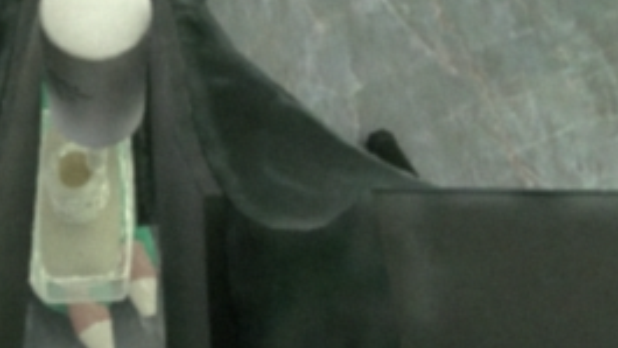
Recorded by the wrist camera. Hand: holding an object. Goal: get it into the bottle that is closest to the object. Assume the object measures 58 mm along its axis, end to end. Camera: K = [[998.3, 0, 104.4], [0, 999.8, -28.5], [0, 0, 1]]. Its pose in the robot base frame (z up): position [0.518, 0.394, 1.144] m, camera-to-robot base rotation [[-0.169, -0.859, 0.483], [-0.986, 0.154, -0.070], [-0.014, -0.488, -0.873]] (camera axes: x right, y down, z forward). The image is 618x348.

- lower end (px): [96, 165]
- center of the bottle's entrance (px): [74, 169]
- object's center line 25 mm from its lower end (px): [96, 108]
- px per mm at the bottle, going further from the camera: 5.2
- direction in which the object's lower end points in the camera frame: [0.00, 0.53, 0.85]
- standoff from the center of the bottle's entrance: 2.1 mm
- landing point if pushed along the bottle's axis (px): [97, 169]
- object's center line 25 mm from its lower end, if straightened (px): [93, 116]
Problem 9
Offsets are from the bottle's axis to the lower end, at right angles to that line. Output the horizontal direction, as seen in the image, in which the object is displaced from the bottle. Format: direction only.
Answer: right
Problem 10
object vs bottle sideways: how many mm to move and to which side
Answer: 4.1 mm, left
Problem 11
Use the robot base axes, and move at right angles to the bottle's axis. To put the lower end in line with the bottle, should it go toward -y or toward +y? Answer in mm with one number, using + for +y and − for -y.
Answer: 4.1
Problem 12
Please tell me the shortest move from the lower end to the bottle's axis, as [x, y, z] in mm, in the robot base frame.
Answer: [0.7, 4.1, 0.0]
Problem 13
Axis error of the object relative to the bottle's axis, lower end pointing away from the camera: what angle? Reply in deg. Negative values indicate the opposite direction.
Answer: -3
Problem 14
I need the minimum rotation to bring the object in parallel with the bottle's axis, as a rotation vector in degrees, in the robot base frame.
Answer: [-1, -3, 0]
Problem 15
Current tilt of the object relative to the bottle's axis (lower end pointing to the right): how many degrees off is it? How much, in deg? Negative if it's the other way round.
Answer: -1
